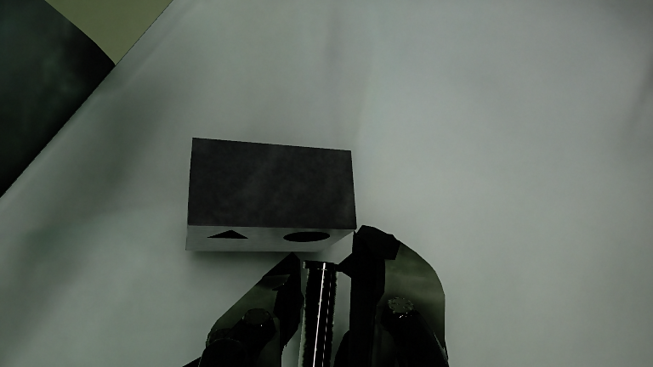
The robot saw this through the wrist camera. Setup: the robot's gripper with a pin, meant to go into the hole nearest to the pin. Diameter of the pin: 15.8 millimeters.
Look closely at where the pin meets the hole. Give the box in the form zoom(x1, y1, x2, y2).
zoom(220, 157, 430, 367)
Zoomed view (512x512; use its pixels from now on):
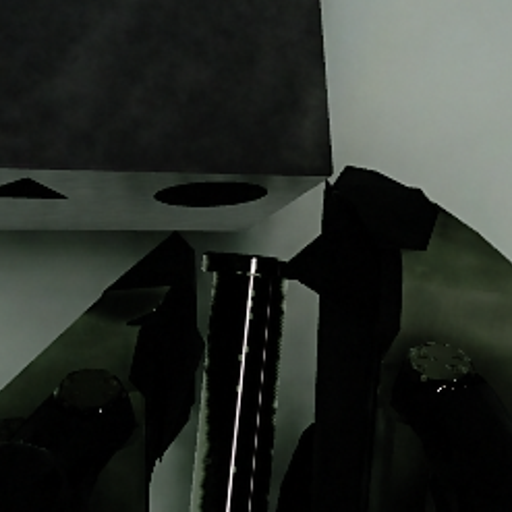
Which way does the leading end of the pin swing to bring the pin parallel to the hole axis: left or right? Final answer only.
left
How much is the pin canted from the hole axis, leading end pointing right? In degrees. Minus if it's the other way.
+8.2
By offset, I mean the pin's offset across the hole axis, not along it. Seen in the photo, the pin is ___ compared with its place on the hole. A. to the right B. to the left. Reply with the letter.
A
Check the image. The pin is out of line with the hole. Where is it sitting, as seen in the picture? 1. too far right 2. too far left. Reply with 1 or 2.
1
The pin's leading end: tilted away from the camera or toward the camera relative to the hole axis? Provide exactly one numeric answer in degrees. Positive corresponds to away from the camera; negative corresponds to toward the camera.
-7.7
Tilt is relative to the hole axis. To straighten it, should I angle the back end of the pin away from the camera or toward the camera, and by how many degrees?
Toward the camera, 7.7 degrees
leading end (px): (252, 256)
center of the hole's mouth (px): (211, 194)
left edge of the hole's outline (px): (154, 197)
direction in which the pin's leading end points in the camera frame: [0.09, -0.97, 0.20]
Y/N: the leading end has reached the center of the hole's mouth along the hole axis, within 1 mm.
no
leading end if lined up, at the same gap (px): (213, 256)
